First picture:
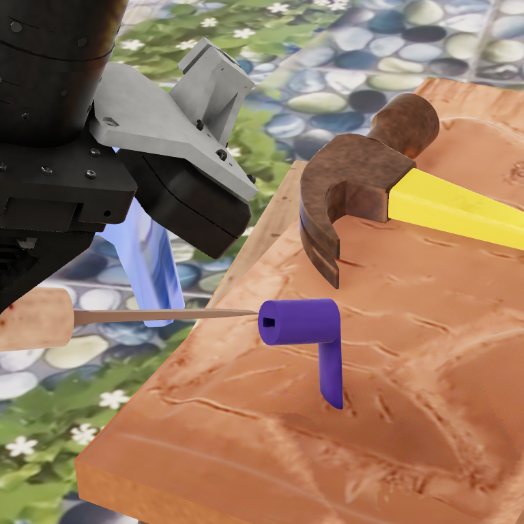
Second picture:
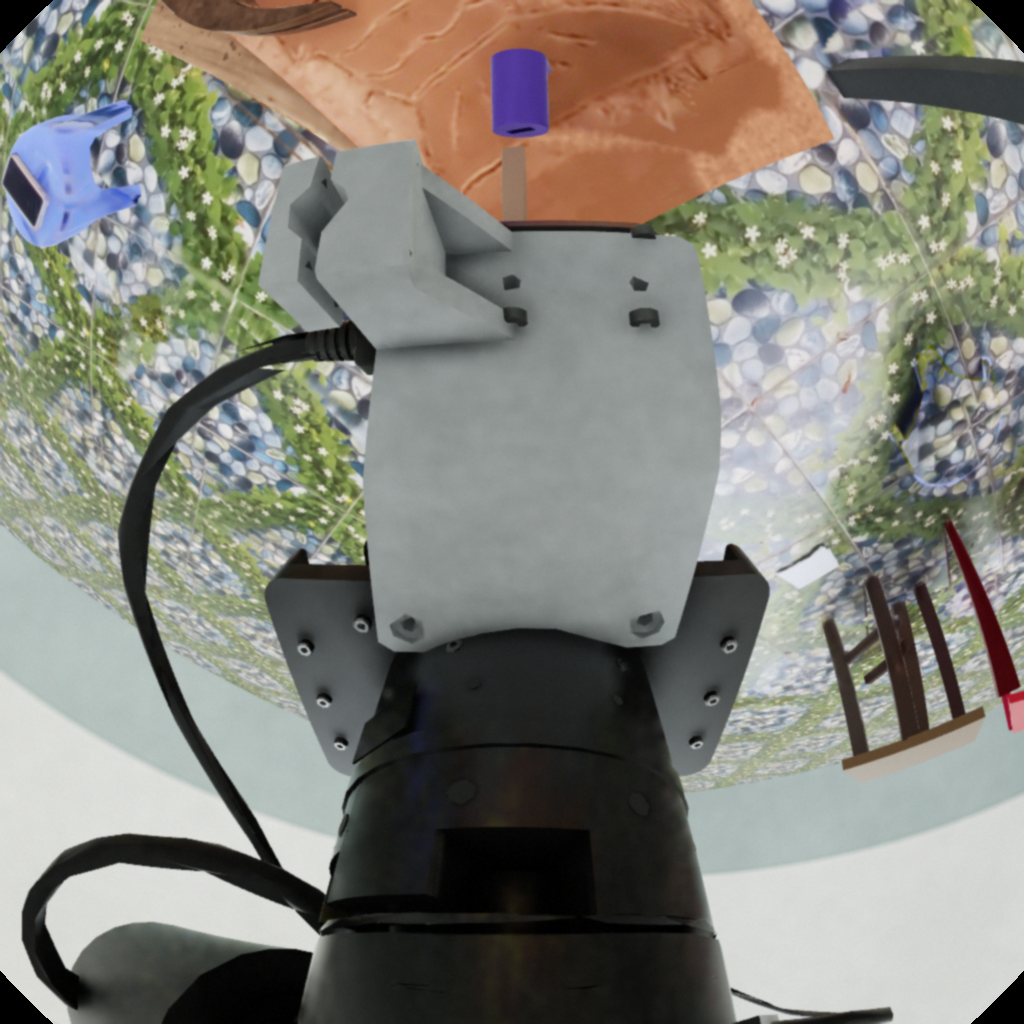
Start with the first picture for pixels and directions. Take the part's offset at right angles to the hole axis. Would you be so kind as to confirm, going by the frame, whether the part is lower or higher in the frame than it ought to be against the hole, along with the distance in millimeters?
Higher, 4.5 mm

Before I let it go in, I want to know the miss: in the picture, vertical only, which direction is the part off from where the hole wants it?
Up
